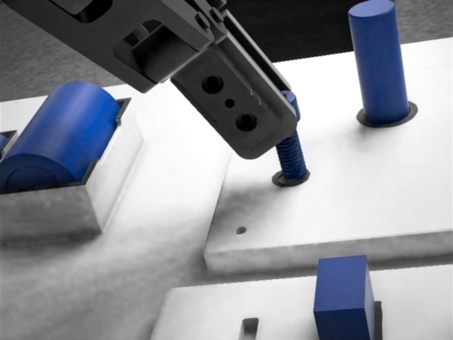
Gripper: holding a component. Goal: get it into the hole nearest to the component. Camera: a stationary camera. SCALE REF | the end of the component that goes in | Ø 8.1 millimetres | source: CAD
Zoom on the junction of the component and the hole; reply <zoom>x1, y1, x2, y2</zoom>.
<zoom>240, 120, 340, 220</zoom>
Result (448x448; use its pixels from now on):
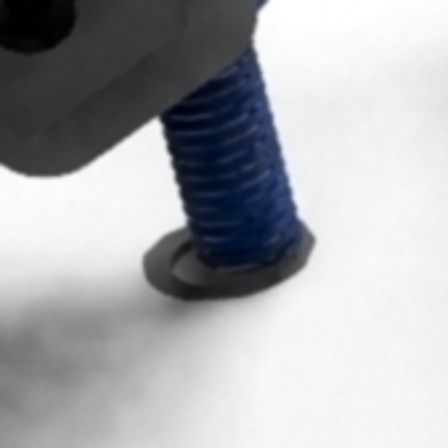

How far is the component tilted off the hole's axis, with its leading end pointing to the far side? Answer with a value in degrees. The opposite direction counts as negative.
-1
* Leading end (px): (249, 246)
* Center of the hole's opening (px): (228, 254)
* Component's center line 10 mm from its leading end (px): (219, 131)
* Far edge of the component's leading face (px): (243, 220)
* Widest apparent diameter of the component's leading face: 110 px
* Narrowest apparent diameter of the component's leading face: 53 px
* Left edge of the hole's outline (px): (170, 267)
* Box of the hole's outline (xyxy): [169, 223, 287, 285]
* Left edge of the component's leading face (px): (195, 260)
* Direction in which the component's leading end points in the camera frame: [0.26, 0.85, 0.46]

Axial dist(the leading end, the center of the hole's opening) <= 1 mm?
Yes
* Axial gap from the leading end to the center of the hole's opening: 0.5 mm
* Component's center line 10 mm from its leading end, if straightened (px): (224, 130)
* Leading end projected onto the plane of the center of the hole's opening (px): (250, 252)
